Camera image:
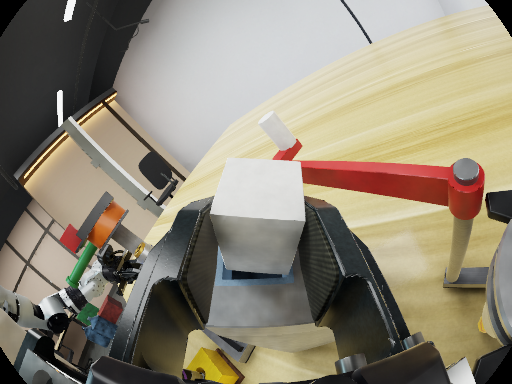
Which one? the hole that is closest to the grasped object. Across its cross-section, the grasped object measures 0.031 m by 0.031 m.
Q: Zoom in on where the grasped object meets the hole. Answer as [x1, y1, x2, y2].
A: [170, 130, 320, 280]
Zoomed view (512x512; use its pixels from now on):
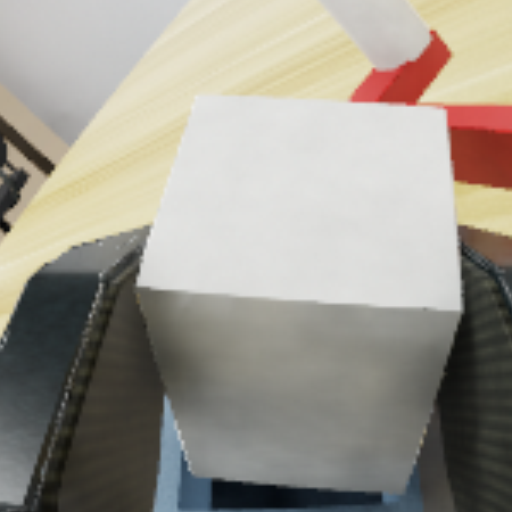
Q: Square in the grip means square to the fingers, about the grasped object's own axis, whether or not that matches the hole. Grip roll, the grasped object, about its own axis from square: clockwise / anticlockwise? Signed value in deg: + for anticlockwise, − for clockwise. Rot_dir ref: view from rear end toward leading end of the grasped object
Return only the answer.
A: -7
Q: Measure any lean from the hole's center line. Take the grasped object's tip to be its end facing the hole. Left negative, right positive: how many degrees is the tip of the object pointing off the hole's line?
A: -3°
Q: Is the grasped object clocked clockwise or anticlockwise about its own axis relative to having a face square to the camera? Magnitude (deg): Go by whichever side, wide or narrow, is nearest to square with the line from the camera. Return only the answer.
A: 4° clockwise
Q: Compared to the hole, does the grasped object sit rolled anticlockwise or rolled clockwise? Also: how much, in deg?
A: 7° clockwise
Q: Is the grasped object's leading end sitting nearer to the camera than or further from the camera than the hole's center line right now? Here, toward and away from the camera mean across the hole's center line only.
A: Further
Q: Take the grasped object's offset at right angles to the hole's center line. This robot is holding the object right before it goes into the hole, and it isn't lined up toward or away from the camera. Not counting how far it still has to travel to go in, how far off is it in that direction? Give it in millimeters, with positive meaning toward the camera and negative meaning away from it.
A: -1 mm
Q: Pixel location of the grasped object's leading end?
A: [306, 396]
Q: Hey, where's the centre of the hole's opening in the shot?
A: [285, 414]
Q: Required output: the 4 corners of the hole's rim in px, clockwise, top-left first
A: [191, 337], [378, 327], [398, 502], [177, 510]
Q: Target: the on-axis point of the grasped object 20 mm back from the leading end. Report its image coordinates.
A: [308, 322]
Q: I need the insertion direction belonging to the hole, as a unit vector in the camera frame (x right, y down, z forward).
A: [0.06, 0.73, 0.68]
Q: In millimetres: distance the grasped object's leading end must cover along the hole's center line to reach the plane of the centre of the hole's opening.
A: 2 mm
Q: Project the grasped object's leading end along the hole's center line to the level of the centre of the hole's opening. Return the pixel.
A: [307, 404]
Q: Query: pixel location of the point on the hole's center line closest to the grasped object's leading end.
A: [284, 406]
